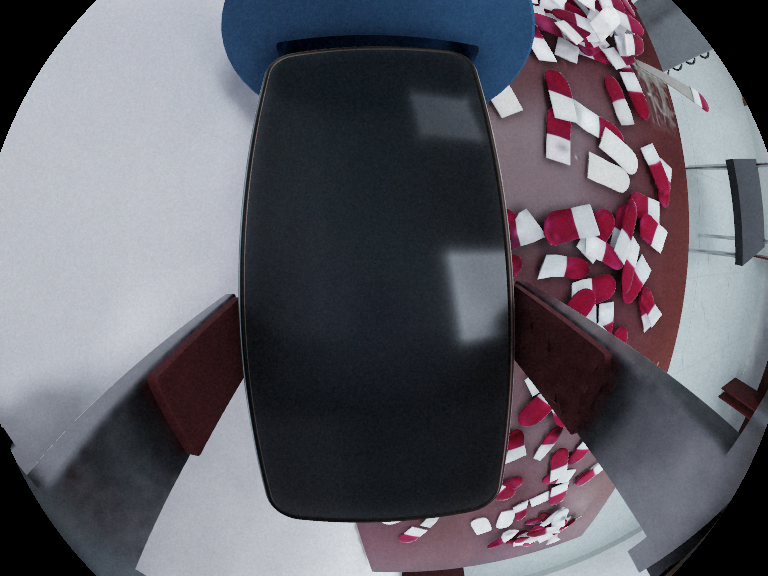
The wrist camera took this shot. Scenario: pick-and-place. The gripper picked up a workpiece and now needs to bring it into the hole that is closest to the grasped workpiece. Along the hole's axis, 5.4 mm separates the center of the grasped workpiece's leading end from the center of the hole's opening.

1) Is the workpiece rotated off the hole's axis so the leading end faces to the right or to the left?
left
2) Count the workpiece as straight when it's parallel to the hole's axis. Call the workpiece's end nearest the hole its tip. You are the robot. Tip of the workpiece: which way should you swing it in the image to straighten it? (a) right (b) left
a
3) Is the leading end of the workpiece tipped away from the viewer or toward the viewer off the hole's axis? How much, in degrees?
toward, 1°
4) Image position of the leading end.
[370, 55]
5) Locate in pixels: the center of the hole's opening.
[377, 48]
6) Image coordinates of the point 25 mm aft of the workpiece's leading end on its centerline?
[371, 98]
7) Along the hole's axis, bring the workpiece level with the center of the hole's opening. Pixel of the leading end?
[370, 47]
